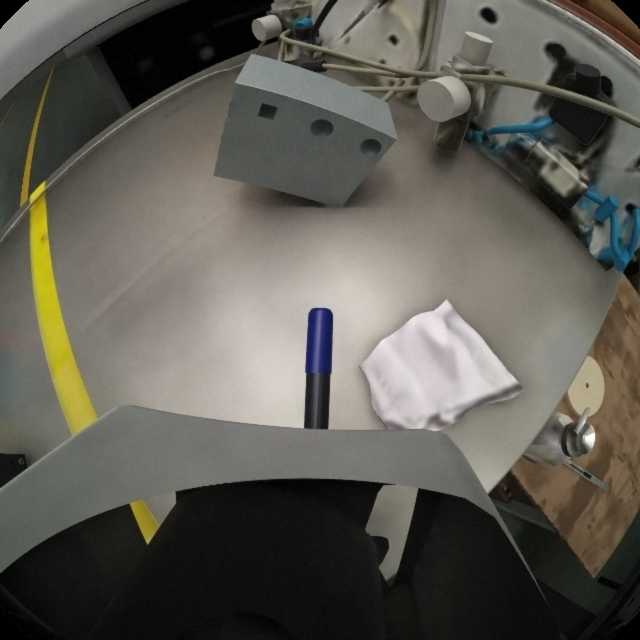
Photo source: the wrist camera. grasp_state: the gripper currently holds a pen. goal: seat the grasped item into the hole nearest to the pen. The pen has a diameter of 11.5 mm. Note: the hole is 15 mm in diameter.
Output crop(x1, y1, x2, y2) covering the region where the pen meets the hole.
crop(130, 70, 500, 440)
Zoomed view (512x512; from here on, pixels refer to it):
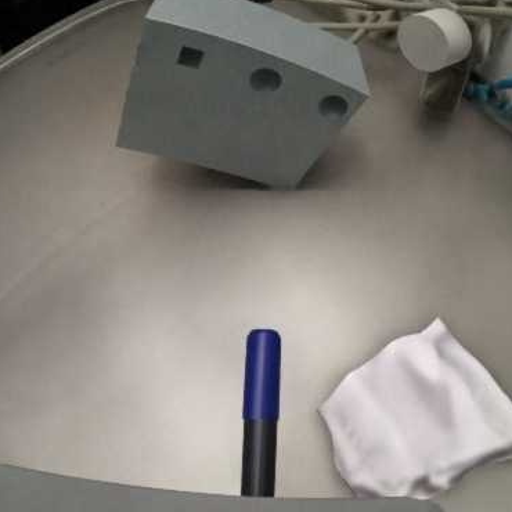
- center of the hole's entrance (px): (265, 80)
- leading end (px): (264, 332)
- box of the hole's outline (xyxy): [249, 68, 281, 92]
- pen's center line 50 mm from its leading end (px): (257, 489)
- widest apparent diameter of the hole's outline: 32 px
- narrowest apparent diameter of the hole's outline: 25 px
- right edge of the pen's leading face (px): (280, 332)
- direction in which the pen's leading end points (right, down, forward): [0.04, -0.98, 0.20]
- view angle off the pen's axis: 77°
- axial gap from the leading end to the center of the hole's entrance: 124.8 mm
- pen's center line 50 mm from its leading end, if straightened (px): (260, 490)
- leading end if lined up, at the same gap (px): (257, 324)
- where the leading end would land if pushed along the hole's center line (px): (269, 91)

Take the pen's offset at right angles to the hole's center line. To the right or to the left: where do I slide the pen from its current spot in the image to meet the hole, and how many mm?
To the left, 2.2 mm

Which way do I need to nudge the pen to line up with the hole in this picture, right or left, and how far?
Left, 2.2 mm

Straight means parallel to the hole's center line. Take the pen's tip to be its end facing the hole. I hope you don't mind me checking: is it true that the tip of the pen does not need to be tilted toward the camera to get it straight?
Yes

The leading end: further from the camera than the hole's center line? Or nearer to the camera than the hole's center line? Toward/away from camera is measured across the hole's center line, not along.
further

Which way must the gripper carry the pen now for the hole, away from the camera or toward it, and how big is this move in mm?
Toward the camera, 6.8 mm.
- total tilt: 7°
